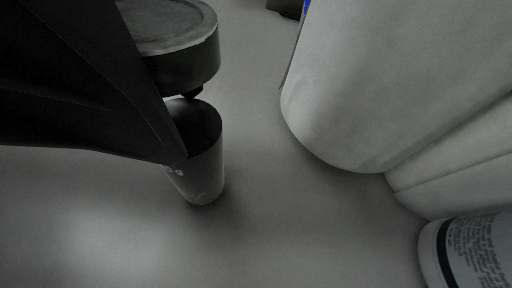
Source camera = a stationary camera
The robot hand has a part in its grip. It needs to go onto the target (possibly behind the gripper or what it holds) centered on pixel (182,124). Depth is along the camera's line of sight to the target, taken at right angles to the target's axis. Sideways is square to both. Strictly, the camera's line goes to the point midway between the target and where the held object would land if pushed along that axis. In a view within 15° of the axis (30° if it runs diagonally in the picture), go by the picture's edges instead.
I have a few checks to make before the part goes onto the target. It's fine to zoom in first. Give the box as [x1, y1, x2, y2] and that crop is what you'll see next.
[30, 0, 270, 240]
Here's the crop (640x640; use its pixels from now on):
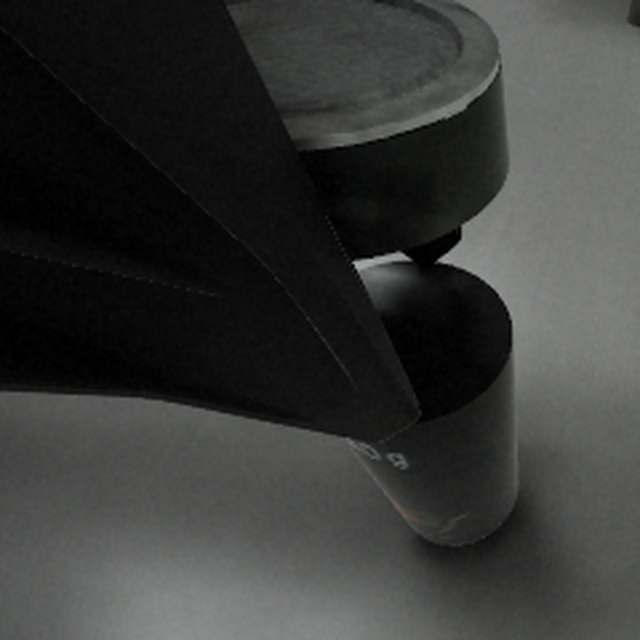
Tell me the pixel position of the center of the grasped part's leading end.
(349, 157)
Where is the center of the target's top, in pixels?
(407, 333)
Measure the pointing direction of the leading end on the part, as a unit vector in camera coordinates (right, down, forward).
[-0.09, 0.57, 0.82]
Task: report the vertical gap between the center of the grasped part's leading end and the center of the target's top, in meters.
0.0363 m
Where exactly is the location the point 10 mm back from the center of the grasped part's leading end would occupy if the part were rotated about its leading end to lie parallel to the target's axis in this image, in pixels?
(319, 71)
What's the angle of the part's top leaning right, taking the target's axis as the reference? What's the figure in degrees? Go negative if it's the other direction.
-2
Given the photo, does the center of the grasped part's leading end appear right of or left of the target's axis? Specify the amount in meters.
right, 0.0003 m
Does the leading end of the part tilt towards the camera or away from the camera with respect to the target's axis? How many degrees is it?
towards, 4 degrees
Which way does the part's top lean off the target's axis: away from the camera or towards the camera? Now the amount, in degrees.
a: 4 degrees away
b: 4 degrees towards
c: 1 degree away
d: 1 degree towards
a
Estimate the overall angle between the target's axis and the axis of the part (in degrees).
4 degrees
